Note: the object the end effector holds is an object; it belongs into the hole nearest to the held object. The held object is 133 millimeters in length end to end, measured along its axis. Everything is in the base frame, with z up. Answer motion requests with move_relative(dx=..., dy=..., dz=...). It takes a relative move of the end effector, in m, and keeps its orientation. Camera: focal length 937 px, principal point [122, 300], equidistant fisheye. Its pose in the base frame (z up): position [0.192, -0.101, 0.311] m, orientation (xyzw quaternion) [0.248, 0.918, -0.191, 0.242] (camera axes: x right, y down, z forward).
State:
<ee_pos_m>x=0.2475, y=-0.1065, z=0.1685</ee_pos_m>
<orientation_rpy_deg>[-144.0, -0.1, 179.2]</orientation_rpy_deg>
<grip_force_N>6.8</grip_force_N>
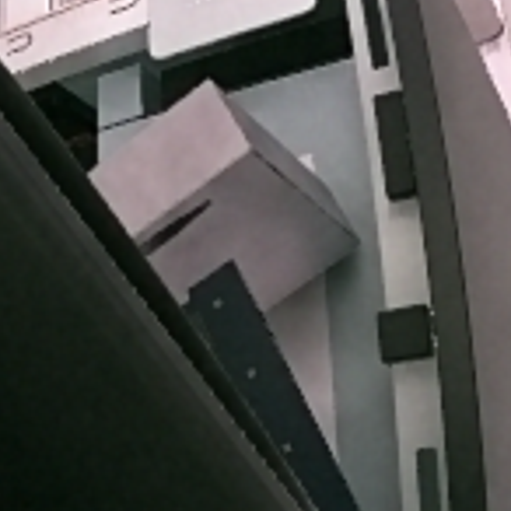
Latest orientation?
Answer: [-144.0, -0.1, 179.2]

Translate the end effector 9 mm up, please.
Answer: move_relative(dx=0.0000, dy=0.0000, dz=0.0090)
